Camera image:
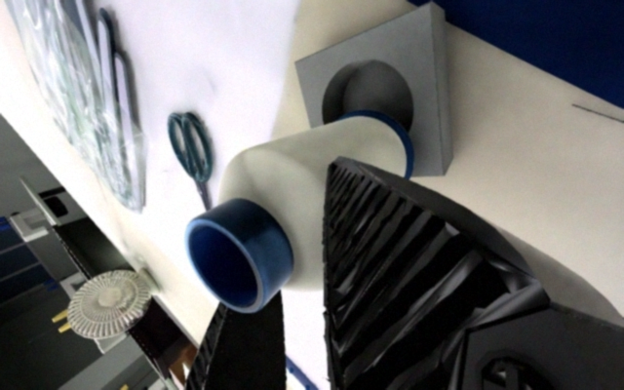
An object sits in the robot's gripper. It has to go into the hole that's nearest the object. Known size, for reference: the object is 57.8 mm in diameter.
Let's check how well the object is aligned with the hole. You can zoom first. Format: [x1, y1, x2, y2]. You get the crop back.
[140, 0, 470, 330]
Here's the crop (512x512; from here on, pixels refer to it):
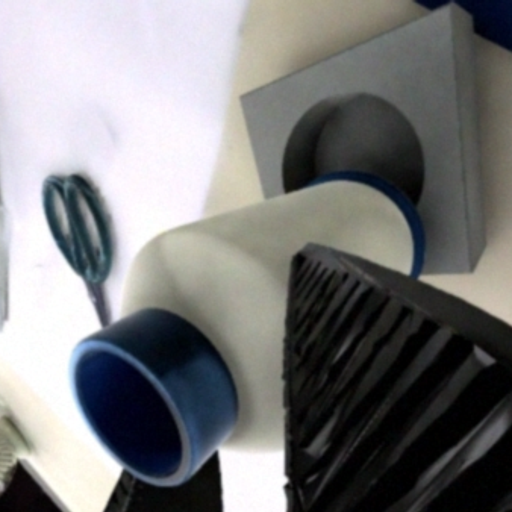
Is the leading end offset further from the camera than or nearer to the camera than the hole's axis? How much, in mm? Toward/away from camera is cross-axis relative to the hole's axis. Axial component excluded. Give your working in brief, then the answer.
Leading end at [348, 247], hole at [345, 177]
Gap along the axis ≈ 8.8 mm
Pushed straight in, it lands at [356, 240]
Its miss has a component of 19.7 px further from the camera
Scale that way ≈ 2.34 px/mm
Offset = 19.7 / 2.34 = 8.4 mm
=> further, 8.4 mm
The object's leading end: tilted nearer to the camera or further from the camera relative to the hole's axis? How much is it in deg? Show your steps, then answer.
If it were straight, the object would be seen about 30° from end-on
It's seen about 23° from end-on
Its back end leans 30 - 23 = 7° nearer to the camera, so its leading end points further from the camera
=> further, 7°
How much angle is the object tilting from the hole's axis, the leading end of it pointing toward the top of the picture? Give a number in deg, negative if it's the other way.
0
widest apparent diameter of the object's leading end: 147 px
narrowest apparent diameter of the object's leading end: 139 px
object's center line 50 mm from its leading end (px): [292, 290]
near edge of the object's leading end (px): [418, 211]
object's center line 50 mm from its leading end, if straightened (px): [279, 297]
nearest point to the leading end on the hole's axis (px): [335, 181]
